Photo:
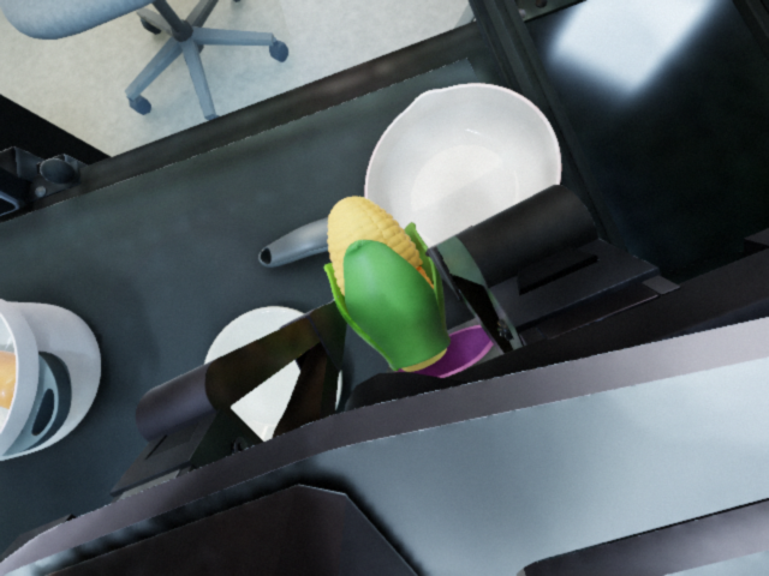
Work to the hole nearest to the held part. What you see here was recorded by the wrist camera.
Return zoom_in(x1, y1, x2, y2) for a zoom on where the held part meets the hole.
zoom_in(250, 180, 570, 500)
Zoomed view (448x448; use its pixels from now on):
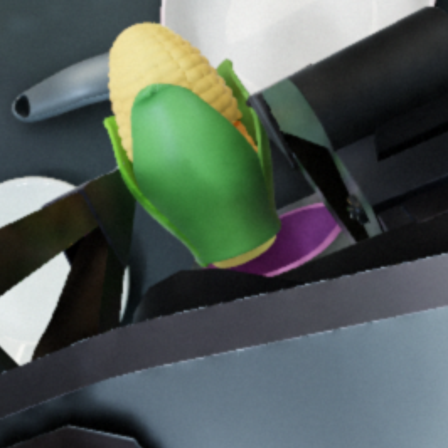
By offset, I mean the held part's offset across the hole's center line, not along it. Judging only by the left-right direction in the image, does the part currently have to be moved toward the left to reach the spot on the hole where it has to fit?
No
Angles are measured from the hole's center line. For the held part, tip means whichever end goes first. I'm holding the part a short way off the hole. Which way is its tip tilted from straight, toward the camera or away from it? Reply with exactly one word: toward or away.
away
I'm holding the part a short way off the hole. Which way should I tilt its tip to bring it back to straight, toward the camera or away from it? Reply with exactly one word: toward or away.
toward
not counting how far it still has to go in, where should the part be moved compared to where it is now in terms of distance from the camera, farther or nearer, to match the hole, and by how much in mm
farther, 3.0 mm
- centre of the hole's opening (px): (274, 241)
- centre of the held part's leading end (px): (244, 249)
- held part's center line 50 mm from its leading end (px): (174, 109)
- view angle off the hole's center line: 71.5°
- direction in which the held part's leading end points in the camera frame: [0.45, 0.89, 0.11]
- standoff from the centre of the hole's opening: 3.0 mm
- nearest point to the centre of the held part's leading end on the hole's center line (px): (270, 233)
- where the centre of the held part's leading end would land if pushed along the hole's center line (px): (248, 257)
